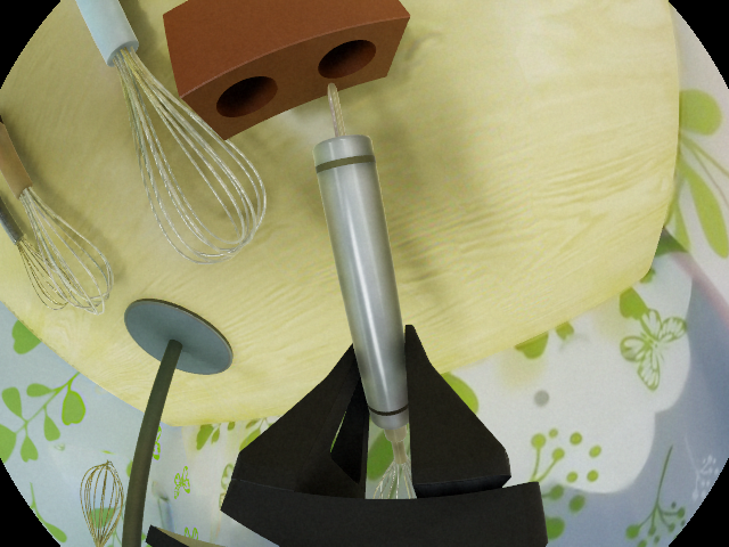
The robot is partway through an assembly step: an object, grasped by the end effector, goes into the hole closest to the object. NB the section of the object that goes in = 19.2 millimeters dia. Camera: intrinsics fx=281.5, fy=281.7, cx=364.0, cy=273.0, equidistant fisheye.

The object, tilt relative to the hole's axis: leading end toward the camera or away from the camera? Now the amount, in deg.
Toward, 4°
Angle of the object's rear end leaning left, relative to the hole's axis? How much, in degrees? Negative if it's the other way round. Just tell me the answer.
15
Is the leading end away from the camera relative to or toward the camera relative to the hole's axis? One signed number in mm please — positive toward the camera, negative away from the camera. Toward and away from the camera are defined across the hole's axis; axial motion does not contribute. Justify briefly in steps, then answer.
Leading end at (330, 84), hole at (347, 60)
Gap along the axis ≈ 4.9 mm
Pushed straight in, it lands at (324, 73)
Its miss has a component of 2.5 px away from the camera
Scale that way ≈ 1.5 px/mm
Offset = 2.5 / 1.5 = 1.7 mm
=> -1.7
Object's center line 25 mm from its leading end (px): (343, 154)
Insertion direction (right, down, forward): [-0.41, -0.90, -0.15]
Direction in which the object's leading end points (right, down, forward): [-0.18, -0.95, -0.27]
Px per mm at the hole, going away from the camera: 1.5
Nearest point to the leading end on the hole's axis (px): (353, 70)
